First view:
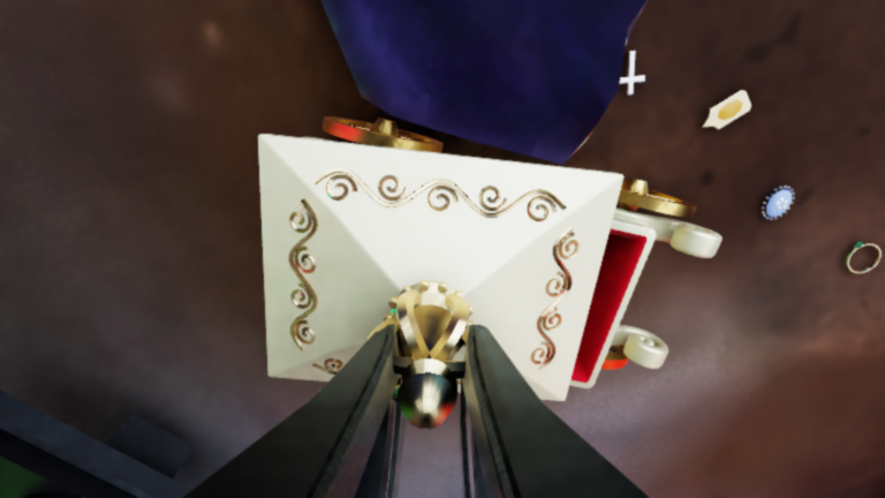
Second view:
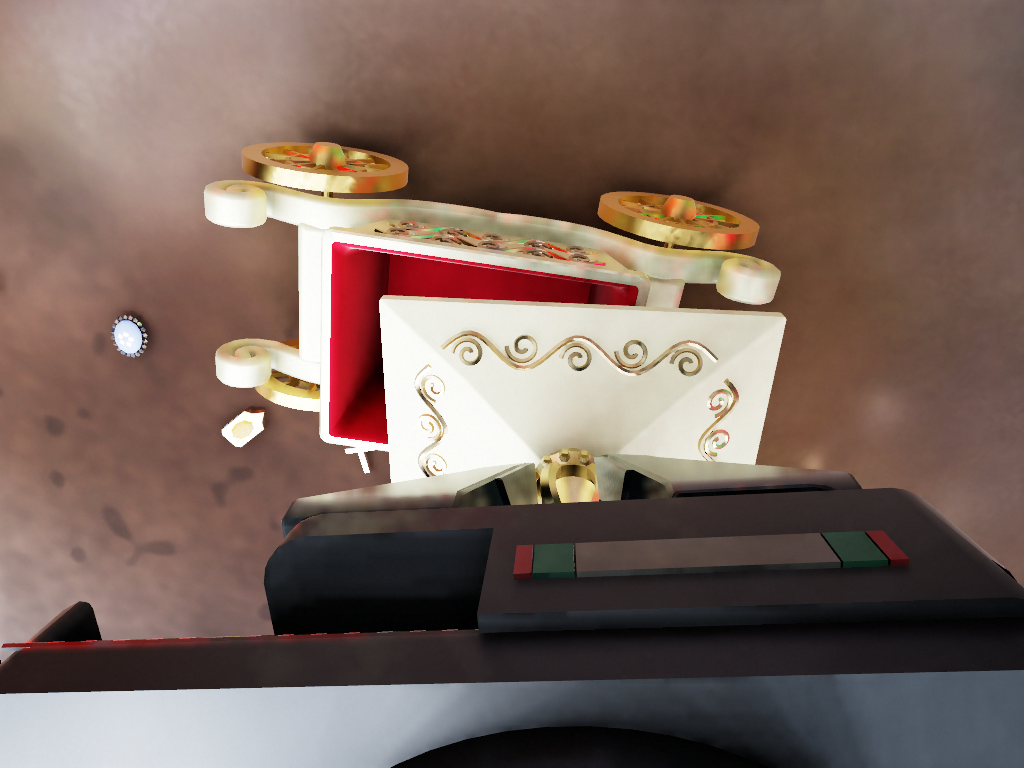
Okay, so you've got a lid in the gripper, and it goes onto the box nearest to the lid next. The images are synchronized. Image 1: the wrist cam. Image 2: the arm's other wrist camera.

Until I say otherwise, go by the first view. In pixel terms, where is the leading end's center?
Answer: (431, 280)

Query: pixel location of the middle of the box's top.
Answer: (506, 292)

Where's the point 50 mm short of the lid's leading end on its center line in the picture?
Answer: (427, 389)

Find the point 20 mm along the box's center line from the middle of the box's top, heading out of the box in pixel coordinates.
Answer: (516, 319)

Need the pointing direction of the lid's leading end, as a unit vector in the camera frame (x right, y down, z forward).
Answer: [-0.01, -0.34, 0.94]

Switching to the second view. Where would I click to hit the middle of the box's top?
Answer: (473, 366)

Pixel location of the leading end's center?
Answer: (570, 437)

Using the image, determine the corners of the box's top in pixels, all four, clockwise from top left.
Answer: (321, 226), (653, 277), (602, 484), (318, 442)

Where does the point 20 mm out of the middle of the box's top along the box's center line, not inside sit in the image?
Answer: (466, 398)

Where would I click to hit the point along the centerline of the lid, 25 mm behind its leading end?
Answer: (571, 490)

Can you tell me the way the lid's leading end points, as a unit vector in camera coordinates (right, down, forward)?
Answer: [0.06, -0.44, 0.90]

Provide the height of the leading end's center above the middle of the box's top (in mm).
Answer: 20 mm

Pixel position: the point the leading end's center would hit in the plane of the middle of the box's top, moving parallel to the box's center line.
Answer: (568, 401)

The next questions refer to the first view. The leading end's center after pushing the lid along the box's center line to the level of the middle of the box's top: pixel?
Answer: (432, 257)

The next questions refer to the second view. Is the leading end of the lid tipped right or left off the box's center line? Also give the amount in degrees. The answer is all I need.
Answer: Right, 1 degree

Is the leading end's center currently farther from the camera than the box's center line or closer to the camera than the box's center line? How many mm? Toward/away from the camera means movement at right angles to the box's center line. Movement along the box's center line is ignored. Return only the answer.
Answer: Farther, 9 mm

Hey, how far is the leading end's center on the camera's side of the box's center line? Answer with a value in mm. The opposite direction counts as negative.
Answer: -9

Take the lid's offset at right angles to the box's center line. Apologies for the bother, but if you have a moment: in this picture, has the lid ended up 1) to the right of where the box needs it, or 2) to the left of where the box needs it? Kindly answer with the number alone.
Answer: 1

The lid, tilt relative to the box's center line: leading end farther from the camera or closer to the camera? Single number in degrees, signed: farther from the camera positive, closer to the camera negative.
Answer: 1

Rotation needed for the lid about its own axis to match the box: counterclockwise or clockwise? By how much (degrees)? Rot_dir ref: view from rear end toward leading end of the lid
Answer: Clockwise, 7 degrees

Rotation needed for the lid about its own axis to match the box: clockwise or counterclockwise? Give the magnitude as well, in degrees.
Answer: Clockwise, 7 degrees
